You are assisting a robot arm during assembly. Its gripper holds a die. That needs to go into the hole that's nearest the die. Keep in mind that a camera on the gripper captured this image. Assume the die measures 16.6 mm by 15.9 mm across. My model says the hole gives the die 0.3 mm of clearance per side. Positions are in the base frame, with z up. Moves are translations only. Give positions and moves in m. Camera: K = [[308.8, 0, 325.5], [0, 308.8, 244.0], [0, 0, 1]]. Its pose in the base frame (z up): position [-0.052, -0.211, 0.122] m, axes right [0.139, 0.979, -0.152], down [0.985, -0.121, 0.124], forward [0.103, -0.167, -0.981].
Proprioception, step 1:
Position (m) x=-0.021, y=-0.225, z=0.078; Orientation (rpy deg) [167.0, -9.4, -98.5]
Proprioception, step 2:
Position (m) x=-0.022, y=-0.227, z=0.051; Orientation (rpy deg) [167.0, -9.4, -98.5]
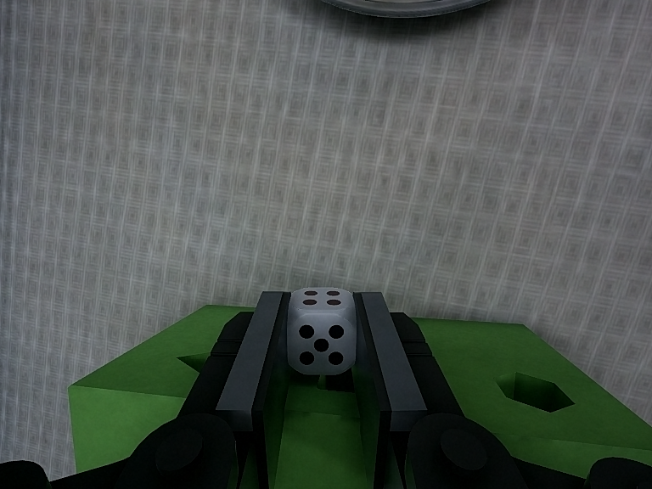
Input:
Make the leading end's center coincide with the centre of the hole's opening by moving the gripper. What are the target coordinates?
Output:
x=-0.016, y=-0.219, z=0.050
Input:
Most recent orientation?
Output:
[167.0, -9.4, -98.5]
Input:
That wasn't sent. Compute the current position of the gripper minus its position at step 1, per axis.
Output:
x=-0.001, y=-0.002, z=-0.027
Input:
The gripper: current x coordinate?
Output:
-0.022 m
